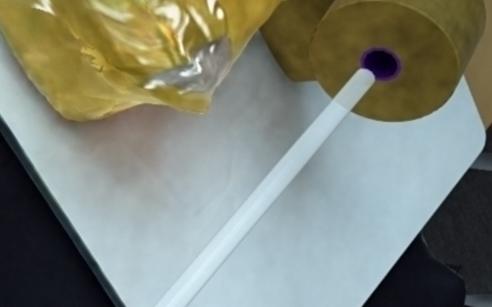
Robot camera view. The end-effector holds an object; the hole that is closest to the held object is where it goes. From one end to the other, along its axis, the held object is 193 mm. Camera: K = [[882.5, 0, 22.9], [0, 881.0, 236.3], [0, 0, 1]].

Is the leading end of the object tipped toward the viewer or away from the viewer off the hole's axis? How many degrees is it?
0 deg

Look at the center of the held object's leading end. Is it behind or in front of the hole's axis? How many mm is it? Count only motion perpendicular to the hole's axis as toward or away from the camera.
Behind, 2 mm

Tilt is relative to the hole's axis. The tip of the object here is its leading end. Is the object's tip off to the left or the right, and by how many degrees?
The right, 6°

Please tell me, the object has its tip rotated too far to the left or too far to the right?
Too far to the right.

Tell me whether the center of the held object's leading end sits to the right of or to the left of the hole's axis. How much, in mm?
Left, 2 mm

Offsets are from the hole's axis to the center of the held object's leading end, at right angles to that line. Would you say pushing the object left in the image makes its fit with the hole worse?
Yes

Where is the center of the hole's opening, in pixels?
[380, 64]

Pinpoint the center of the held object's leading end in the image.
[365, 77]

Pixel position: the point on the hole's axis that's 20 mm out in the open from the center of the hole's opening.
[356, 105]

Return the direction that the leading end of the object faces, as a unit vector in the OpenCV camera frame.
[0.63, -0.61, 0.47]

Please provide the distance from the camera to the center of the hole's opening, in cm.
28.2 cm

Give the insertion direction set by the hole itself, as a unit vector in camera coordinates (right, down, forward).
[0.54, -0.67, 0.50]

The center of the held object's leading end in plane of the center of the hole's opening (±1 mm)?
No

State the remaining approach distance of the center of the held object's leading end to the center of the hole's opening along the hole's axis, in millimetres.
6 mm

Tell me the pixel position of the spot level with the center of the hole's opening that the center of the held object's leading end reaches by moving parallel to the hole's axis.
[372, 65]

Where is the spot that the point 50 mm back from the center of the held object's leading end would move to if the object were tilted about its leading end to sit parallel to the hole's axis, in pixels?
[298, 188]
